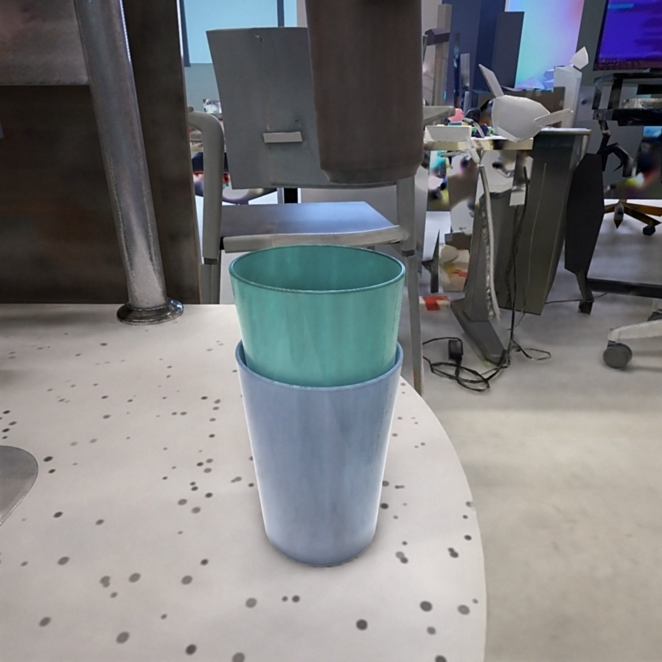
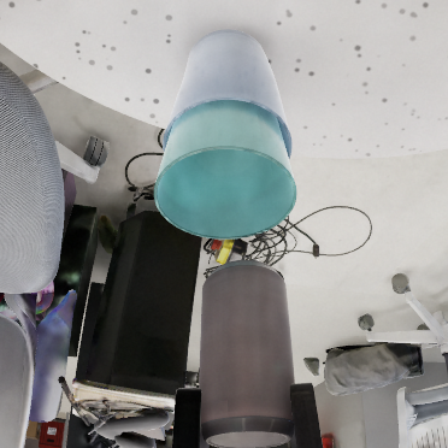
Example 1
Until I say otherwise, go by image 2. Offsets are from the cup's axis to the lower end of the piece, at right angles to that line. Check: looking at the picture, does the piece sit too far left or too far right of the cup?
Too far right
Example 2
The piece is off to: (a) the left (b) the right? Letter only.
b
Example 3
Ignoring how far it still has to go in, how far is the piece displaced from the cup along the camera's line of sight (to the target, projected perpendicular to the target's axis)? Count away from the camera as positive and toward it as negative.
+16.5 mm
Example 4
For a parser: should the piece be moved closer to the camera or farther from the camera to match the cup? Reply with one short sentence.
It should be moved closer to the camera.
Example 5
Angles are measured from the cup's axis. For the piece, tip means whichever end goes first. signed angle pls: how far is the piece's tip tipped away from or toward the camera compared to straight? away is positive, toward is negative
+5°
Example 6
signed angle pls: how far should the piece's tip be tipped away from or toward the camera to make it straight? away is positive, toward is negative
-5°
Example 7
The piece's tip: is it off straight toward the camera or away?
Away, by 5°.
